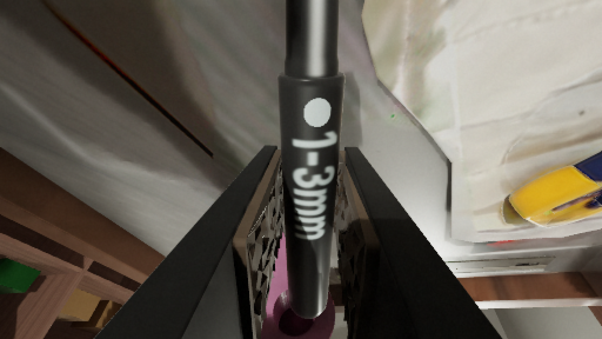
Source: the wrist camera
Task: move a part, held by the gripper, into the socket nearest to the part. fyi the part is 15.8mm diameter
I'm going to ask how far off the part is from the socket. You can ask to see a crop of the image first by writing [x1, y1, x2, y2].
[190, 139, 390, 339]
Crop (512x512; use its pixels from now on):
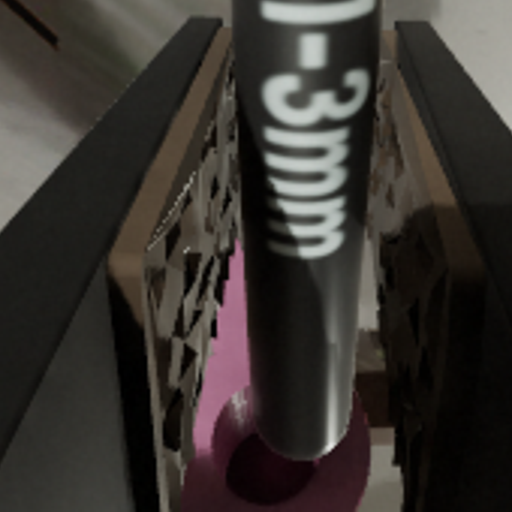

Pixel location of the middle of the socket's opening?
[266, 439]

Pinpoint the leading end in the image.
[300, 415]

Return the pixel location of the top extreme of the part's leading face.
[299, 372]

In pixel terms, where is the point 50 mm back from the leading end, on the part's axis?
[304, 167]

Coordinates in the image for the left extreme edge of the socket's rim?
[211, 439]

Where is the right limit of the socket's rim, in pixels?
[321, 439]

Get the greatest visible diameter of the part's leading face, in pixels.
95 px

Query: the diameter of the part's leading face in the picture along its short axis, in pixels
91 px

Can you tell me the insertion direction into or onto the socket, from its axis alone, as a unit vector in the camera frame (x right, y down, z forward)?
[0.01, 0.70, 0.72]

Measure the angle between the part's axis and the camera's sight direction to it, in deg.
32°

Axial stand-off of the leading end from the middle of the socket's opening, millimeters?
Unclear from nearly end-on: probably 8 to 22 mm. A look from the side would settle it.

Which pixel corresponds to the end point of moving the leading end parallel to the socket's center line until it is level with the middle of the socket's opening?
[300, 437]

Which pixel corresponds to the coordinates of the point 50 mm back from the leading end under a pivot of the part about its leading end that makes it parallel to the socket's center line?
[304, 266]

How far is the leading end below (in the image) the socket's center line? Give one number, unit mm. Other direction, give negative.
-0.3

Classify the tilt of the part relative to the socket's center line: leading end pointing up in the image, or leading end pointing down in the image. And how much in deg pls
Down, 16°
